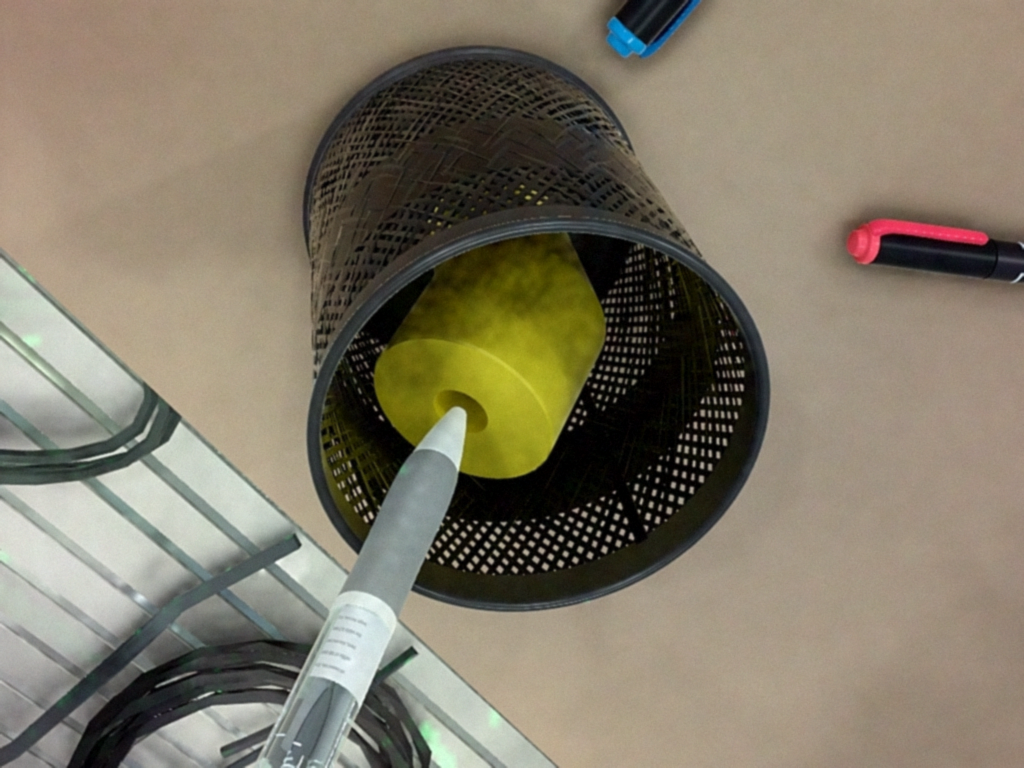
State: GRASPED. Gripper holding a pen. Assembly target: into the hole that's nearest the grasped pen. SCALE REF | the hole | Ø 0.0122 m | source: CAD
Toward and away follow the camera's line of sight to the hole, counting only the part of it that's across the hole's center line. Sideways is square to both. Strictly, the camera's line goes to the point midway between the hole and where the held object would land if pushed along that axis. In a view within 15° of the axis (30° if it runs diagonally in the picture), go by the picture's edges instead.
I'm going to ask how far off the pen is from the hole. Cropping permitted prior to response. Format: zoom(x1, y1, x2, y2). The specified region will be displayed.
zoom(320, 240, 680, 600)
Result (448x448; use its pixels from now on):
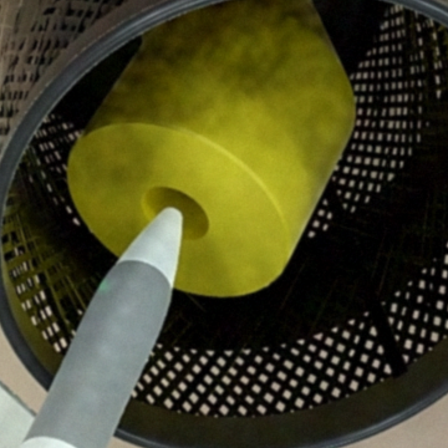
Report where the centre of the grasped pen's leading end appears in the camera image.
(172, 215)
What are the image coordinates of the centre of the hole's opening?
(174, 213)
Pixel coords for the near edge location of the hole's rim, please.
(186, 194)
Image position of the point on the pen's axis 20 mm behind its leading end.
(131, 303)
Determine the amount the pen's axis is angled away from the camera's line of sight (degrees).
45°
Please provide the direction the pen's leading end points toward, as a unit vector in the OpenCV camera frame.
[0.27, -0.63, 0.73]
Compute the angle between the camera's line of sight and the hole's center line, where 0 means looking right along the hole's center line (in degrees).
53°
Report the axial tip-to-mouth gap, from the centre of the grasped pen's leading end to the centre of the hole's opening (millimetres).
7.4 mm
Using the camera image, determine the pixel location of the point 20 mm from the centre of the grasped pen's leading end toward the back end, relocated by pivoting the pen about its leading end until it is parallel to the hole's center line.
(117, 308)
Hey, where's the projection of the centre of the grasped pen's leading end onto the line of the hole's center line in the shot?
(156, 245)
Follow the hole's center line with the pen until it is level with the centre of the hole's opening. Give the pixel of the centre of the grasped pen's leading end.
(191, 182)
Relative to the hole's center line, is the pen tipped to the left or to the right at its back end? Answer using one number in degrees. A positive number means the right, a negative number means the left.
4
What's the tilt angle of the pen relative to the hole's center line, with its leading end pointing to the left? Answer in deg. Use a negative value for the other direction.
4
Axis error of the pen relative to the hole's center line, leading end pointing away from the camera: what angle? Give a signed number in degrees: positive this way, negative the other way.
8
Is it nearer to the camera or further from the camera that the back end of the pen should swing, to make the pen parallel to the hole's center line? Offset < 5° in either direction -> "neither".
further
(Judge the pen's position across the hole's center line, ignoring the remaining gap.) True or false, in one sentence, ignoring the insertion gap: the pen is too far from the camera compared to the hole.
False, it is not too far from the camera.
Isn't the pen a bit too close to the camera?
Yes
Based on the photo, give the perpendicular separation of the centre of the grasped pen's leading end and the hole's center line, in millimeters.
9.3 mm
